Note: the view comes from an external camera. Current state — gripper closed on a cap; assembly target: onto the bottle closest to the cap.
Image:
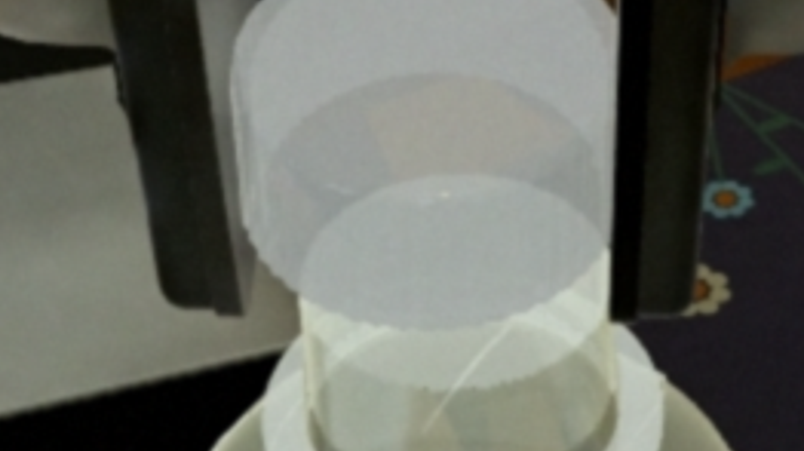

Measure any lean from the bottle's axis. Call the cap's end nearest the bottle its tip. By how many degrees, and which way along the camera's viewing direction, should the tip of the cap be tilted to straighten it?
4° toward the camera

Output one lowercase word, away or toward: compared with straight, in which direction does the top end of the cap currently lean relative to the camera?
toward

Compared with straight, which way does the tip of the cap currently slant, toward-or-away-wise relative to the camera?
Away from the camera

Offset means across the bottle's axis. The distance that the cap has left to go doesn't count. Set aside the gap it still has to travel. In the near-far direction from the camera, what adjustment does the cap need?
Move it nearer the camera.

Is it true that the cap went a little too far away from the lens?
Yes

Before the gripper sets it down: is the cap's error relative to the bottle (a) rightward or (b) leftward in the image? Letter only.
b
